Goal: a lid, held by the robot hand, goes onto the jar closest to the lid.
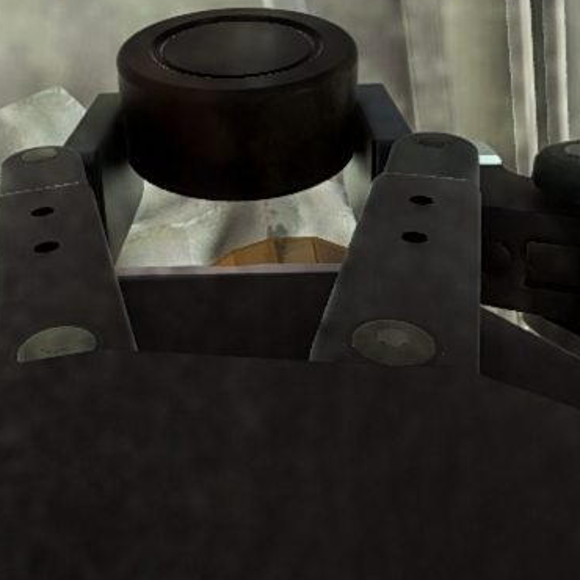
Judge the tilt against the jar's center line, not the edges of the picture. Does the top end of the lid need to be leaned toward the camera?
No

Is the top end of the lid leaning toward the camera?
Yes

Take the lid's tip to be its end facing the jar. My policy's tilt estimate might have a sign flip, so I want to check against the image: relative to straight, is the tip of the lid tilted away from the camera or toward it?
The tip is tilted away from the camera.

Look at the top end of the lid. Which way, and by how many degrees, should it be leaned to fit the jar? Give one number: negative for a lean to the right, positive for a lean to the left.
+10°

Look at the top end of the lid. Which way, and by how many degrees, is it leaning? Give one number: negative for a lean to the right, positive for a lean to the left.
-10°
